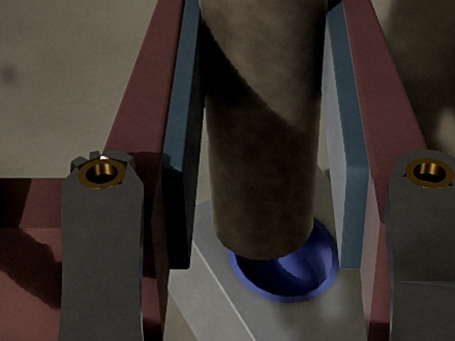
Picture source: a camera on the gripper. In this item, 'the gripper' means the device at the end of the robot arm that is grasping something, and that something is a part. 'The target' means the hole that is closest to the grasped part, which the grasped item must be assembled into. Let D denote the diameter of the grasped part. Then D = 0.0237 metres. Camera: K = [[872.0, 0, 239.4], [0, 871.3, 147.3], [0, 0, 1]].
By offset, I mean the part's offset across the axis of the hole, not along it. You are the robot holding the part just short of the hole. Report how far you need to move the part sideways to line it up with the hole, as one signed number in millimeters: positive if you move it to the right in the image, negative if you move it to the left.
+7.1 mm
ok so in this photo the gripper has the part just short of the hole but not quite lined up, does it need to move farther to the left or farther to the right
farther to the right
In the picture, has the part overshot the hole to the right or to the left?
It has overshot to the left.
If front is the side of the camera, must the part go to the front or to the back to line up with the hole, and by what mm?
To the back, 6.2 mm.
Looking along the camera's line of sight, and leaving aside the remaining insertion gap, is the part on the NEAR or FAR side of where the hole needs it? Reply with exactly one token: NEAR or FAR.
NEAR
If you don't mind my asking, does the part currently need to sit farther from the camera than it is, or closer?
farther
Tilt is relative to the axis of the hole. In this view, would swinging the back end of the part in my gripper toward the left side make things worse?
Yes
